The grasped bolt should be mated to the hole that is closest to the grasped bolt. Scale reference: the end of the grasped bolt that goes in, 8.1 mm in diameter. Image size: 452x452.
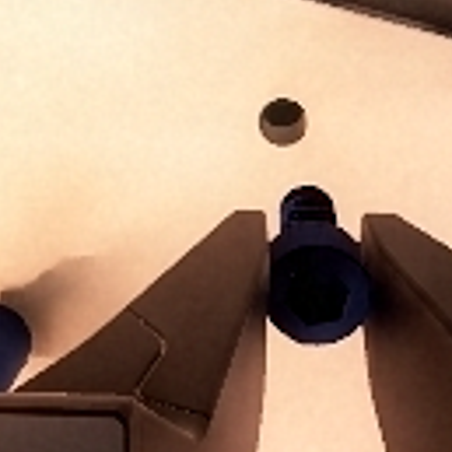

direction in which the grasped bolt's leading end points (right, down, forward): [0.06, -0.19, 0.98]
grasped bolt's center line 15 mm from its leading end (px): (311, 250)

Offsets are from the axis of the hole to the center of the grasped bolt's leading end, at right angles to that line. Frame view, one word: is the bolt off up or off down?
down

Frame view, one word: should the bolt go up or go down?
up
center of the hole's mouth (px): (283, 122)
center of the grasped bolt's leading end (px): (306, 210)
